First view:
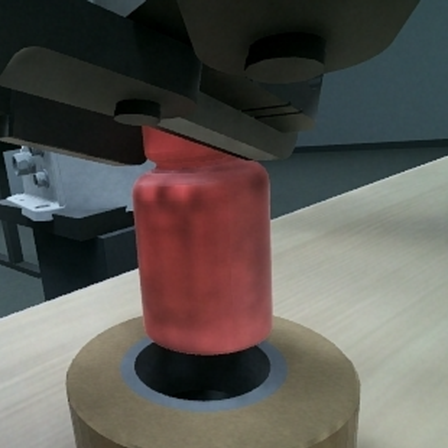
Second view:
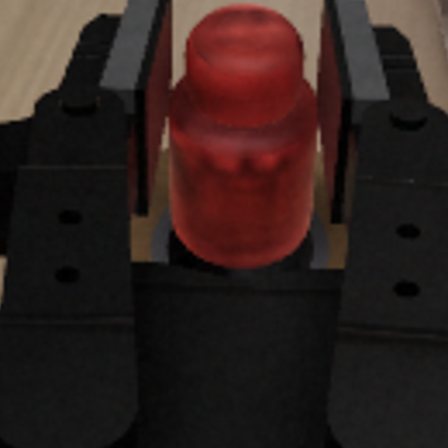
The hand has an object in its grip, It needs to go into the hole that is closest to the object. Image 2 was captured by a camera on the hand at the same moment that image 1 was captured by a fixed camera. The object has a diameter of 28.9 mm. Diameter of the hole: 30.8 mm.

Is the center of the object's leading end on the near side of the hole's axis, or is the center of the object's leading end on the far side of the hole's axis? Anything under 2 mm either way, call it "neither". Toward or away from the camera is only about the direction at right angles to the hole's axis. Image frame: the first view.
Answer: Far side

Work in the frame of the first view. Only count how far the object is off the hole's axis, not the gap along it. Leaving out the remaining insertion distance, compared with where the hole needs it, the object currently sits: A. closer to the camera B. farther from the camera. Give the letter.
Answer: B

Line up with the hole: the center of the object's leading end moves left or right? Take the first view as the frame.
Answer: Left
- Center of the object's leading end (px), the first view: (206, 325)
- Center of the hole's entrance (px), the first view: (199, 361)
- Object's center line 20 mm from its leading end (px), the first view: (201, 244)
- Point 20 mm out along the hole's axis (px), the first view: (194, 282)
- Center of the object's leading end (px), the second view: (241, 212)
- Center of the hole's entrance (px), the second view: (240, 247)
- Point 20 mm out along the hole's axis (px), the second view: (242, 192)
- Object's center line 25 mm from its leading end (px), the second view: (242, 137)
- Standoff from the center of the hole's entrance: 0.0079 m
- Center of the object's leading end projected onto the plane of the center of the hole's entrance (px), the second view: (240, 233)
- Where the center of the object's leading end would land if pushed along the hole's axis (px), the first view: (207, 355)

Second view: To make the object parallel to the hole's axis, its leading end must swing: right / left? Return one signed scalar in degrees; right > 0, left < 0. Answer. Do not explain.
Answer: 0
